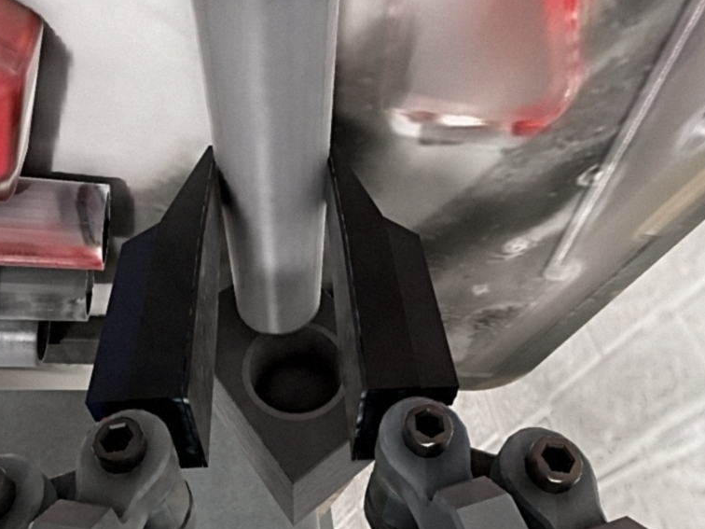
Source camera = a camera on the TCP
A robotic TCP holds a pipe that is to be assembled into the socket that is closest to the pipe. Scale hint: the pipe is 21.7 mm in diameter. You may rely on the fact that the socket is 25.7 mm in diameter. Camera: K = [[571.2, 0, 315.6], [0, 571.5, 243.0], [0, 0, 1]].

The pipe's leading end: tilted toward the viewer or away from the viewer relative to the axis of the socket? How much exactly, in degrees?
away, 1 deg

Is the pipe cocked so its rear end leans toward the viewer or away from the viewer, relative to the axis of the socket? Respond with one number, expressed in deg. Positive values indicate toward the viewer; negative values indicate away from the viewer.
+1

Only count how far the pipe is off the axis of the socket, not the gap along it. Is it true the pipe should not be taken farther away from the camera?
Yes

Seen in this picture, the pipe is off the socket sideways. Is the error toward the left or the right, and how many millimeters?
Toward the left, 4.5 mm

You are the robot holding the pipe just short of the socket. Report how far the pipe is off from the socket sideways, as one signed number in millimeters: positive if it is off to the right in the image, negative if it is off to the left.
-4.5 mm
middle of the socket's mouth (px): [296, 367]
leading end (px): [278, 298]
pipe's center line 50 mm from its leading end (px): [272, 159]
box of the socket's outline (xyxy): [248, 326, 343, 413]
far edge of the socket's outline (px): [295, 326]
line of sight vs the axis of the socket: 27 deg
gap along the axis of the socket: 15.4 mm
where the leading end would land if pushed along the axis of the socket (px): [279, 329]
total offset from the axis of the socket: 12.9 mm
